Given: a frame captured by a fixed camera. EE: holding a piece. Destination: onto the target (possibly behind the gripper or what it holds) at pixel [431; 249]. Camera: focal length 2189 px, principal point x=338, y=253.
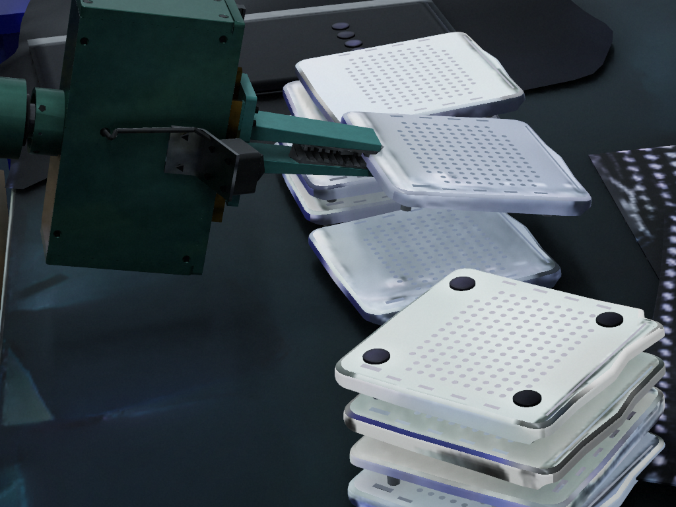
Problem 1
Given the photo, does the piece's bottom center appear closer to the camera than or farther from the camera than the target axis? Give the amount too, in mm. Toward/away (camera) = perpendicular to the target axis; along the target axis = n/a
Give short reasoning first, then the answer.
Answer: Bottom at x=455, y=182, target at x=431, y=249
Gap along the axis ≈ 45.0 mm
Pushed straight on, it lands at x=459, y=252
Its miss has a component of 4.7 px closer to the camera
Scale that way ≈ 0.8 px/mm
Offset = 4.7 / 0.8 = 5.9 mm
Answer: closer, 5.9 mm
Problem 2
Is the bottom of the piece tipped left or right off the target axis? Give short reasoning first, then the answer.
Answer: Bottom at x=455, y=182
10 mm back along its center line: x=458, y=166
If it were straight, that would be at x=454, y=166
The difference has a component of 4.1 px right
At about 1.76 px/mm, that's 4.1 / 1.76 = 2.3 mm
Its rear end leans asin(2.3 / 10) = 13° that way, so its bottom points left
Answer: left
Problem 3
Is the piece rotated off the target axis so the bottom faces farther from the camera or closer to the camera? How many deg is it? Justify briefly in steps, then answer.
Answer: If it were straight, the piece would be seen about 64° from end-on
It's seen about 68° from end-on
Its rear end leans 68 - 64 = 4° farther from the camera, so its bottom points closer to the camera
Answer: closer, 4°
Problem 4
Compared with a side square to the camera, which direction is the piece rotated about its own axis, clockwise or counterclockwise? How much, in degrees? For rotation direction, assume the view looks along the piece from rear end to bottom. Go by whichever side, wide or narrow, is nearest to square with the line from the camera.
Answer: counterclockwise, 21°
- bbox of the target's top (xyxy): [302, 188, 567, 316]
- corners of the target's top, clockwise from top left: x=302, y=230, x=488, y=188, x=567, y=268, x=368, y=316
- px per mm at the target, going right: 1.7
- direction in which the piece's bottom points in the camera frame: [-0.16, 0.90, 0.41]
